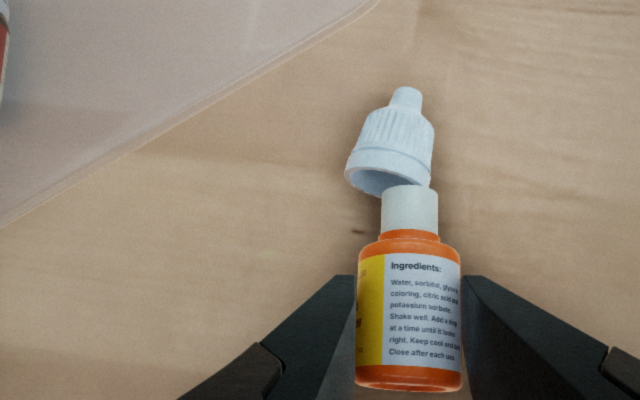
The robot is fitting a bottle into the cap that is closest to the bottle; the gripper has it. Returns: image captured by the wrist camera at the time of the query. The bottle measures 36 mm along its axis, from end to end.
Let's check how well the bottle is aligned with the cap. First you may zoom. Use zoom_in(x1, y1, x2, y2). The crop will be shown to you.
zoom_in(310, 130, 570, 390)
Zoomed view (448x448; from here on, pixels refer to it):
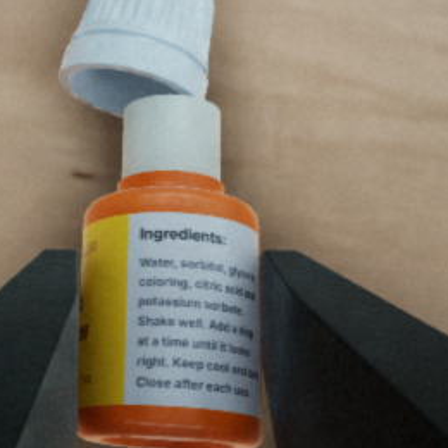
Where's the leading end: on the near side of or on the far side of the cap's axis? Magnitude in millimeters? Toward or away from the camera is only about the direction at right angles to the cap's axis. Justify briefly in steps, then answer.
Leading end at (171, 113), cap at (128, 95)
Gap along the axis ≈ 1.7 mm
Pushed straight in, it lands at (174, 99)
Its miss has a component of 7.2 px to the near side
Scale that way ≈ 3.03 px/mm
Offset = 7.2 / 3.03 = 2.4 mm
=> 2.4 mm to the near side
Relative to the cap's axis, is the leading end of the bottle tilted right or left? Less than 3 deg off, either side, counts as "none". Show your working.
Leading end at (171, 113)
30 mm back along its center line: (167, 383)
If it were straight, that would be at (106, 374)
The difference has a component of 60.8 px right
At about 9.76 px/mm, that's 60.8 / 9.76 = 6.2 mm
Its rear end leans asin(6.2 / 30) = 12° that way, so its leading end points left
=> left
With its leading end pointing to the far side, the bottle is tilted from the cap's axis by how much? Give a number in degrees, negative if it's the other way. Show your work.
If it were straight, the bottle would be seen about 70° from end-on
It's seen about 68° from end-on
Its rear end leans 70 - 68 = 2° to the near side, so its leading end points to the far side
=> 2
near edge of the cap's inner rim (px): (133, 72)
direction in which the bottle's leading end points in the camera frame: [0.07, -0.93, 0.36]
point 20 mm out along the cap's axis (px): (85, 259)
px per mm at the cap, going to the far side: 3.0
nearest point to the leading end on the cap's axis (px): (125, 108)
